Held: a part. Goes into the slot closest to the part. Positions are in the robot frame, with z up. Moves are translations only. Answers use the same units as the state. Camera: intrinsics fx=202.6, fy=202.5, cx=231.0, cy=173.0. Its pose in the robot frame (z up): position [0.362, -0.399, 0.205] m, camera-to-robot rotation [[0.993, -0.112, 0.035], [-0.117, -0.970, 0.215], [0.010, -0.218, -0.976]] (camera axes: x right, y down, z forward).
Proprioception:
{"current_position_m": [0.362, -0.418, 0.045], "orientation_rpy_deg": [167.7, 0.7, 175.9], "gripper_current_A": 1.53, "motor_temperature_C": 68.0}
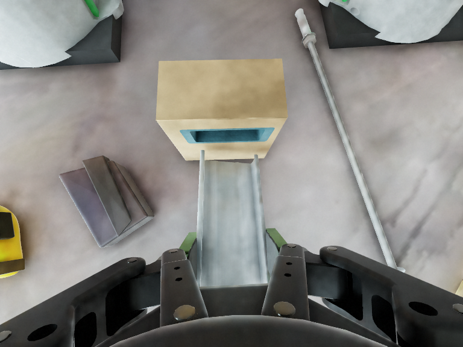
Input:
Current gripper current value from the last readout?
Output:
1.53 A
